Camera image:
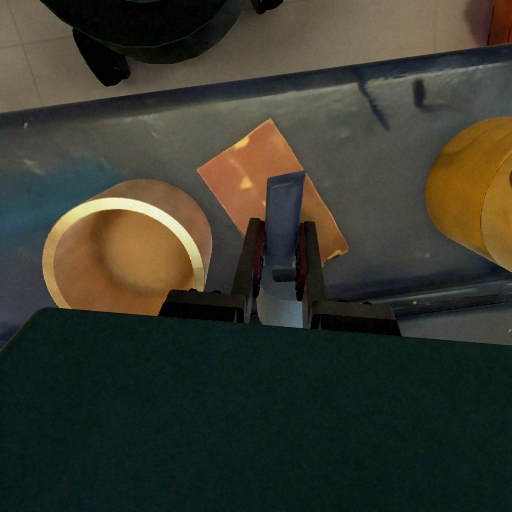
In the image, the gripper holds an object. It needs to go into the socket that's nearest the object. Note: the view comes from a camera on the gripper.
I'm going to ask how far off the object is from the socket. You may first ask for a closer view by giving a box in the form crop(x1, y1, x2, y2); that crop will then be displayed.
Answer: crop(180, 160, 350, 330)
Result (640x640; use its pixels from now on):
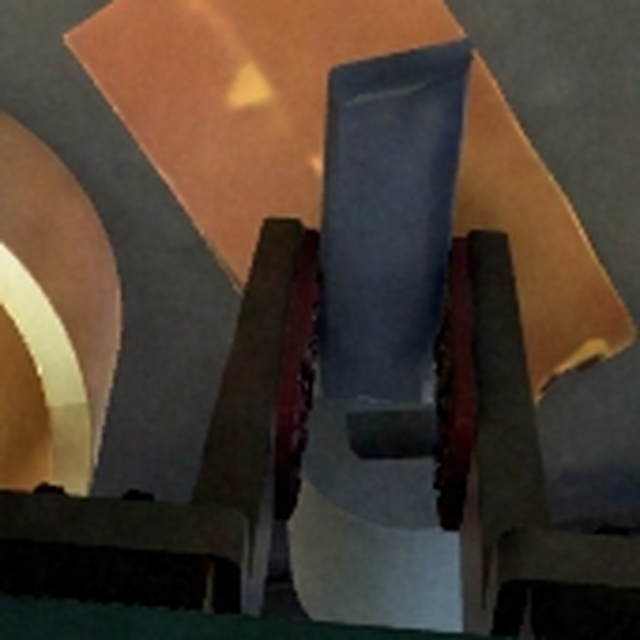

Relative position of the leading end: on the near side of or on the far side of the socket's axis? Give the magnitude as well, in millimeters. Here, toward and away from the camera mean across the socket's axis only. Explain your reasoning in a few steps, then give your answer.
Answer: Leading end at x=372, y=390, socket at x=407, y=433
Gap along the axis ≈ 13.7 mm
Pushed straight in, it lands at x=368, y=450
Its miss has a component of 19.5 px to the near side
Scale that way ≈ 5.27 px/mm
Offset = 19.5 / 5.27 = 3.7 mm
Final answer: near side, 3.7 mm

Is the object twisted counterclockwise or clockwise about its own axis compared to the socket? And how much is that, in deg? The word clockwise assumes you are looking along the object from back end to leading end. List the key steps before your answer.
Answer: Across its leading end, its midline runs from x=313, y=386 to x=431, y=395
Matched to the socket, that would run from x=313, y=391 to x=430, y=389
So it's rolled about 8° clockwise
Final answer: clockwise, 8°

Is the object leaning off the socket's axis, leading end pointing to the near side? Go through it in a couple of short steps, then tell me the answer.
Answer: Leading end at x=372, y=390
50 mm back along its center line: x=399, y=64
If it were straight, that would be at x=389, y=105
The difference has a component of 46.9 px to the far side
At about 5.32 px/mm, that's 46.9 / 5.32 = 8.8 mm
Its back end leans asin(8.8 / 50) = 10° that way, so its leading end points to the near side
Final answer: yes
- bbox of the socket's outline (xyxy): [345, 407, 471, 461]
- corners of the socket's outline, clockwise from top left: x=345, y=412, x=462, y=407, x=471, y=455, x=351, y=461
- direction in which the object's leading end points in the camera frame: [-0.02, 0.78, 0.62]
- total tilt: 10°
